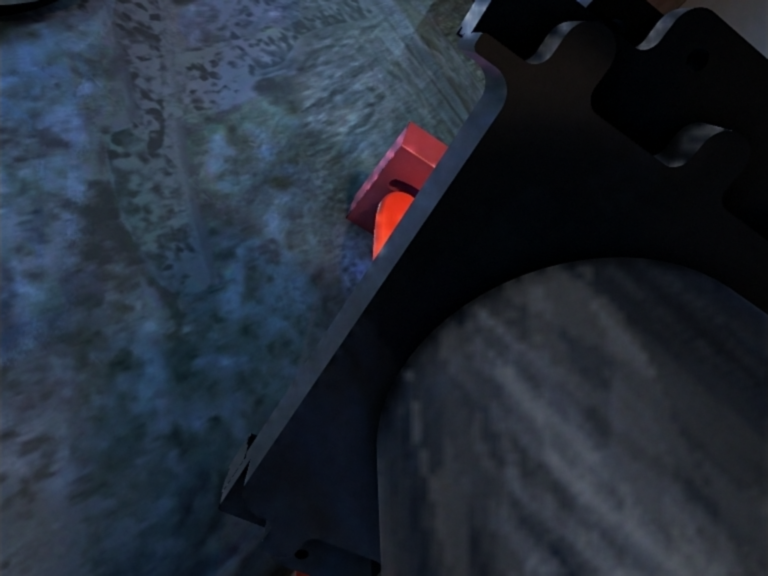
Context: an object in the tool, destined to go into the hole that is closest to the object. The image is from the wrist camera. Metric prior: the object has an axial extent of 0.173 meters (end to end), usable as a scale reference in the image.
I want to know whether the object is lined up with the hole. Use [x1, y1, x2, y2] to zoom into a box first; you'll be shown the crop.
[360, 150, 460, 250]
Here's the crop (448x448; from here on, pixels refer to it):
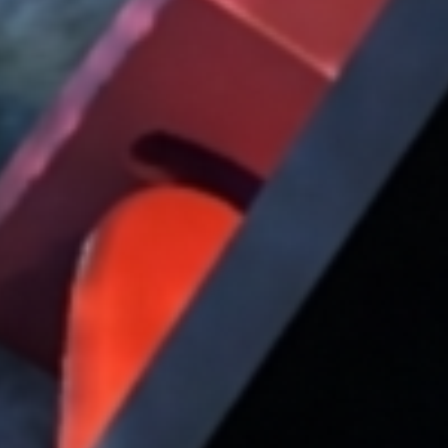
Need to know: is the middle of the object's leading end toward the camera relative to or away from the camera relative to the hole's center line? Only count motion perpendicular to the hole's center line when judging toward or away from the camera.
Away
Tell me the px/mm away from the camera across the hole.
8.0
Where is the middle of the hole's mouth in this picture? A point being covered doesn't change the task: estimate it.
(235, 200)
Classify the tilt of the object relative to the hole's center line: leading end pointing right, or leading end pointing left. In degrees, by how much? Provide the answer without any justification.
Left, 5 degrees
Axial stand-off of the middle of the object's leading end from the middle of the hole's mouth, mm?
1.2 mm
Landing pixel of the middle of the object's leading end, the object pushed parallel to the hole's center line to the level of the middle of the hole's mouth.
(213, 211)
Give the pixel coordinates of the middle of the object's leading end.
(210, 219)
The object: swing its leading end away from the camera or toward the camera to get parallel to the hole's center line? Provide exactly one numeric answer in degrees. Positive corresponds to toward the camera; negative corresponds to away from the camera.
2
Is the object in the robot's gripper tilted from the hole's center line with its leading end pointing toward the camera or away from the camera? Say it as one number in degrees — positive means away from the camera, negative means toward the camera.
2
